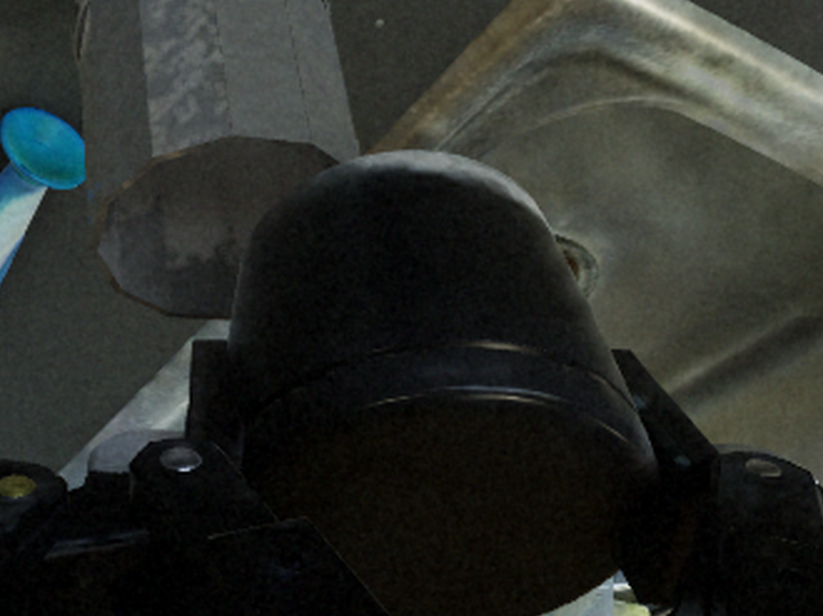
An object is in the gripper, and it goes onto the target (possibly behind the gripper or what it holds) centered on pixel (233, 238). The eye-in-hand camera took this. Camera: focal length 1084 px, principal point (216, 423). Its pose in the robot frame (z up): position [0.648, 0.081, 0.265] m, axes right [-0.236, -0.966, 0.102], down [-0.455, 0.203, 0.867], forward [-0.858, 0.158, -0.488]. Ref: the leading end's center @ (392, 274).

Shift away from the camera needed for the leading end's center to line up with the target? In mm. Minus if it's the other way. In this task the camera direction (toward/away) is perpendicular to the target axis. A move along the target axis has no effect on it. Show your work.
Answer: Leading end at (392, 274), target at (233, 238)
Gap along the axis ≈ 14.2 mm
Pushed straight on, it lands at (377, 207)
Its miss has a component of 1.9 px closer to the camera
Scale that way ≈ 3.72 px/mm
Offset = 1.9 / 3.72 = 0.5 mm
Final answer: 0.5
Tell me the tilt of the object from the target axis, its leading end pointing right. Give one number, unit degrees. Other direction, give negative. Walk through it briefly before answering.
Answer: Leading end at (392, 274)
50 mm back along its center line: (426, 529)
If it were straight, that would be at (456, 558)
The difference has a component of 29.3 px left
At about 7.39 px/mm, that's 29.3 / 7.39 = 4.0 mm
Its back end leans asin(4.0 / 50) = 5° that way, so its leading end points right
Final answer: 5
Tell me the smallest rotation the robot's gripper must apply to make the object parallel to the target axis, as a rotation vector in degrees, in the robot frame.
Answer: [4, -12, 0]
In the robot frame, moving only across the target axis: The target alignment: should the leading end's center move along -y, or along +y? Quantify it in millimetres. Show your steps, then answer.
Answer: Move right ≈ -25.0 mm, along [-0.05, -1.00, 0.00]
Move farther from the camera ≈ 0.5 mm, along [-1.00, 0.05, 0.00]
y: -25.0 × -1.0 + 0.5 × 0.05 = 25.0 mm
Final answer: +y, 25.0 mm
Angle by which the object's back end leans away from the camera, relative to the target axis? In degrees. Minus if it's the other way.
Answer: -11
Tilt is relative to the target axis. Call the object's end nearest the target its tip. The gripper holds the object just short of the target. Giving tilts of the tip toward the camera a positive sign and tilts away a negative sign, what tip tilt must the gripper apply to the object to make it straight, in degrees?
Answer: +11°
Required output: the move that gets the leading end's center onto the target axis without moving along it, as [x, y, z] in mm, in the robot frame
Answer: [0.8, 25.0, 0.0]
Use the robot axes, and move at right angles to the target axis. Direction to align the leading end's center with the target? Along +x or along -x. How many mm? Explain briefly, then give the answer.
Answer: Move right ≈ -25.0 mm, along [-0.05, -1.00, 0.00]
Move farther from the camera ≈ 0.5 mm, along [-1.00, 0.05, 0.00]
x: -25.0 × -0.05 + 0.5 × -1.0 = 0.8 mm
Final answer: +x, 0.8 mm
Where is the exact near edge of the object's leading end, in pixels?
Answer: (381, 147)
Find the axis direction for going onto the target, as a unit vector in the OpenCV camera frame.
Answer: [-0.10, -0.87, 0.49]
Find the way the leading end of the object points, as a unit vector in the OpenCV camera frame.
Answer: [0.01, -0.77, 0.64]
